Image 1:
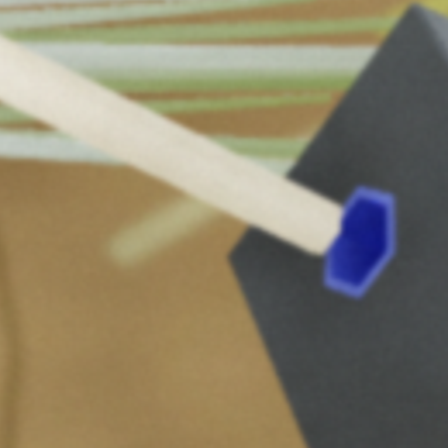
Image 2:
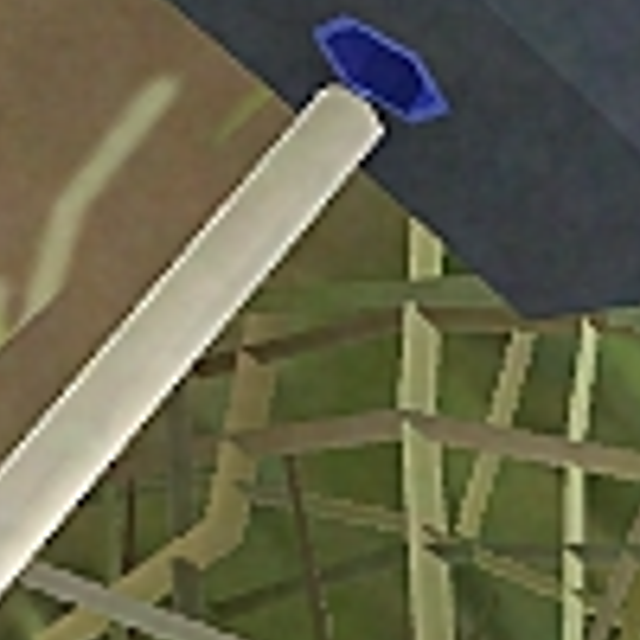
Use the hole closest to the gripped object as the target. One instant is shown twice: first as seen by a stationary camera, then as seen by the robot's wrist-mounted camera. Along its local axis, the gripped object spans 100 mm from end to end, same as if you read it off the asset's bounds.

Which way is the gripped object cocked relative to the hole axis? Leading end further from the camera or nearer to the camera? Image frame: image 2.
further
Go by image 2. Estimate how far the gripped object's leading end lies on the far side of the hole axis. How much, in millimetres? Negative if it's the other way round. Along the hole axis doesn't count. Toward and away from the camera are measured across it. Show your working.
Image 2: leading end at (351,111), hole at (380,70)
Image 1: leading end at (325,229), hole at (359,241)
Let g be the gap along the axis, d the offset away from image 2's camera, and s the offset to the right in image 2
s ≈ 0.0 mm
In image 2 it looks 3.2 mm out along the axis: 0.9 g + 0.44 d = 3.2
In image 1 it looks 0.1 mm across the axis (down is positive): 0.99 d + 0.17 s = 0.1
Solving: g = 3.5 mm, d = 0.1 mm
Answer: +0.1
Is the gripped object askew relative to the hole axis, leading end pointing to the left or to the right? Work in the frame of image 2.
right
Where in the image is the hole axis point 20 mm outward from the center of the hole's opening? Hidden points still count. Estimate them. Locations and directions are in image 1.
(156,159)
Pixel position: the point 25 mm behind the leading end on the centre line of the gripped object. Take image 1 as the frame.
(63,99)
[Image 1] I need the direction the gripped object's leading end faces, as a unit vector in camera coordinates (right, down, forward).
[0.83, 0.41, 0.38]
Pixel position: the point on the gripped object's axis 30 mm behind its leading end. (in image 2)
(56,463)
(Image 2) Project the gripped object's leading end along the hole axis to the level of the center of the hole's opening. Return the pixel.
(380,71)
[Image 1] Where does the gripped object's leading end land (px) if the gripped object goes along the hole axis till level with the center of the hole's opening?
(358,242)
